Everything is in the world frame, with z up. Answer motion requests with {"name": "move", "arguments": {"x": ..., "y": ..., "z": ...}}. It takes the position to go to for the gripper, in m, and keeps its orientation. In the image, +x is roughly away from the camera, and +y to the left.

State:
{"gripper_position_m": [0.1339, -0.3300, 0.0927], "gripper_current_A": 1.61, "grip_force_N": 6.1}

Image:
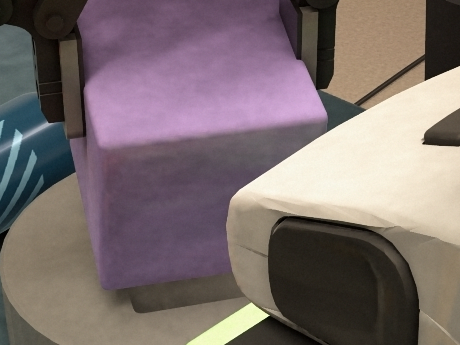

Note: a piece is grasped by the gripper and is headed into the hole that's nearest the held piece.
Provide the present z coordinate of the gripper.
0.0927 m

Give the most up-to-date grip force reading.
6.1 N

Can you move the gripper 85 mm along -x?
{"name": "move", "arguments": {"x": 0.0489, "y": -0.3300, "z": 0.0927}}
